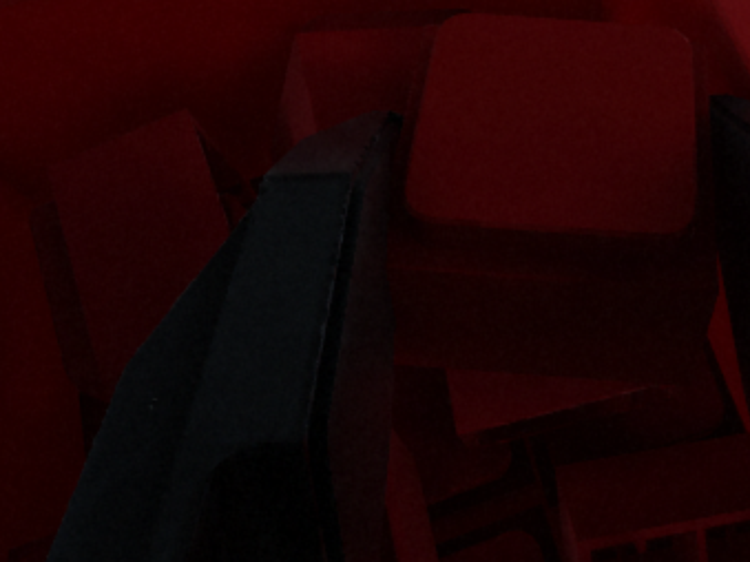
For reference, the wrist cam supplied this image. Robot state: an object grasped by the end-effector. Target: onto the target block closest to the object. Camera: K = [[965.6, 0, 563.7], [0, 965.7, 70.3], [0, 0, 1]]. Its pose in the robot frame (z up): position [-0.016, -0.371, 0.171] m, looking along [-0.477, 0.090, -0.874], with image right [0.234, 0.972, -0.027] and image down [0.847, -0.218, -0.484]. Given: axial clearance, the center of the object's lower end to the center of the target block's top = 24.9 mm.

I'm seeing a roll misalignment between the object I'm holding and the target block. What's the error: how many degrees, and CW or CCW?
17° CW
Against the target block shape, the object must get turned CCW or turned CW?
CCW
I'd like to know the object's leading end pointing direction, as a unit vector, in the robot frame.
[0.22, -0.12, -0.97]
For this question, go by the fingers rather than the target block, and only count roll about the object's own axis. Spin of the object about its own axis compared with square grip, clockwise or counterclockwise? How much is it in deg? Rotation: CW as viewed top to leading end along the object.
Clockwise, 8 degrees
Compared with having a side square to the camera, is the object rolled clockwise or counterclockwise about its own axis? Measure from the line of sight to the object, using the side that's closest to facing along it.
Clockwise
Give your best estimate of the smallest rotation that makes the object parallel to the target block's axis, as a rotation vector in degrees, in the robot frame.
[7, 13, 0]
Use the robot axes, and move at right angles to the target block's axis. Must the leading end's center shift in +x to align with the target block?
Yes
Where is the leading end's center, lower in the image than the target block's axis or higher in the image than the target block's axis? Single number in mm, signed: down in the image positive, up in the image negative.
-4
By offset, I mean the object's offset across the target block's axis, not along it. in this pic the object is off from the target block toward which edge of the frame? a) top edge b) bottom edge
a
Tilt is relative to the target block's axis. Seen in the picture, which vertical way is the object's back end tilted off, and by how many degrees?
Up, 14°
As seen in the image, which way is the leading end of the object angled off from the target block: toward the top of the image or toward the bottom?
bottom
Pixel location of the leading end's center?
(551,246)
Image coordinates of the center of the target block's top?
(557,334)
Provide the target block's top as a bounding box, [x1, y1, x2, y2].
[430, 240, 690, 436]
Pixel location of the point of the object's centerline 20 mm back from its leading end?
(556,134)
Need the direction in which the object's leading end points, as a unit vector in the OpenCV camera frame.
[-0.04, 0.68, 0.73]
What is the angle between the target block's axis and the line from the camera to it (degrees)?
14 degrees
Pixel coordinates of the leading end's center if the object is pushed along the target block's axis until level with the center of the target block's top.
(558,306)
